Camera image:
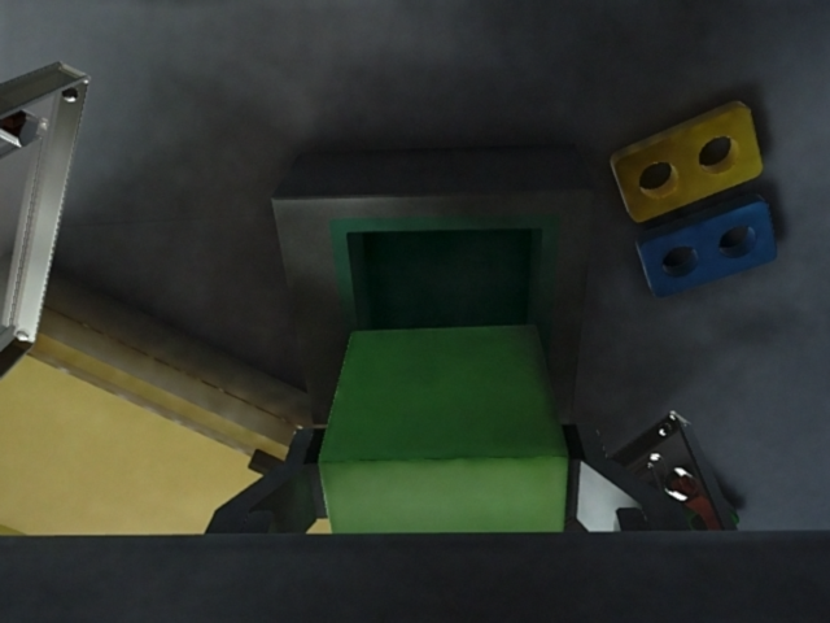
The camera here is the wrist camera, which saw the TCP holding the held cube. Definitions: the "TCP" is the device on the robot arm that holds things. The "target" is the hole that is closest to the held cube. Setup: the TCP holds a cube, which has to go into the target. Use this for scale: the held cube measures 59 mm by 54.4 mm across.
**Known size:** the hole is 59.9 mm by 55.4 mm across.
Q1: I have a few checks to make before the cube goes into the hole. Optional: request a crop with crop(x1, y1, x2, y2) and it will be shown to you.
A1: crop(140, 163, 600, 623)
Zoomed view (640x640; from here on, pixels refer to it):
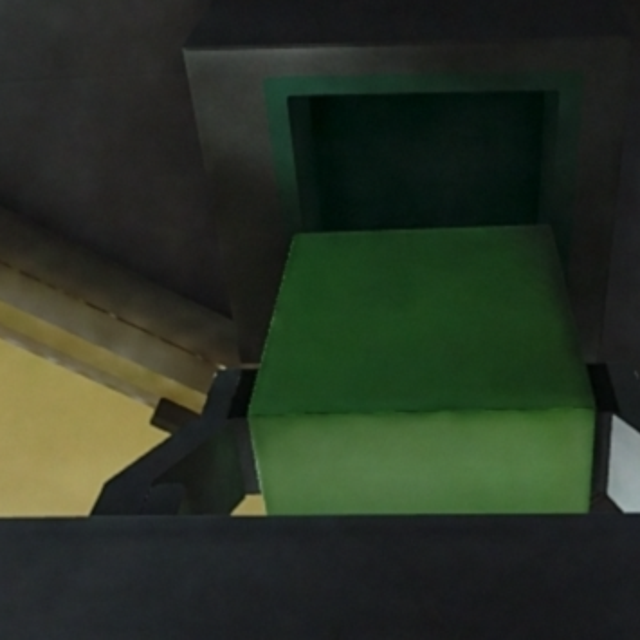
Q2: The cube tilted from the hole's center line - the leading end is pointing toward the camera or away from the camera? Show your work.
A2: If it were straight, the cube would be seen about 40° from end-on
It's seen about 36° from end-on
Its rear end leans 40 - 36 = 4° toward the camera, so its leading end points away from the camera
So: away
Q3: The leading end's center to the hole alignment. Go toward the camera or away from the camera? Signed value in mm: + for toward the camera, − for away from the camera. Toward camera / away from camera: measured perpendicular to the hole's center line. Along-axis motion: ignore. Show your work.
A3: Leading end at (426,324), hole at (424,199)
Gap along the axis ≈ 10.6 mm
Pushed straight in, it lands at (426,297)
Its miss has a component of 96.9 px away from the camera
Scale that way ≈ 3.33 px/mm
Offset = 96.9 / 3.33 = 29.1 mm
So: 29.1
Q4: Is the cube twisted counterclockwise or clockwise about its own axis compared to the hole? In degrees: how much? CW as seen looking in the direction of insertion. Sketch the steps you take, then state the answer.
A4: Across its leading end, its midline runs from (306,327) to (548,321)
Matched to the hole, that would run from (306,325) to (548,322)
So it's rolled about 1° counterclockwise
So: counterclockwise, 1°
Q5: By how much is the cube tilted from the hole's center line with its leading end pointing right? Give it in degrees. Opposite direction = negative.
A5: -1
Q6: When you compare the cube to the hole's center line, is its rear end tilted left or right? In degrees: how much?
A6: right, 1°
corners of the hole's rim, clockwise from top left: (286,95), (560,89), (547,292), (310,293)
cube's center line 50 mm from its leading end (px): (426,479)
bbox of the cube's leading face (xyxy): [293, 222, 551, 412]
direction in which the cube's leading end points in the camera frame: [0.04, -0.48, 0.88]
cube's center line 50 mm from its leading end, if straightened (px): (421,491)
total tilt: 4°
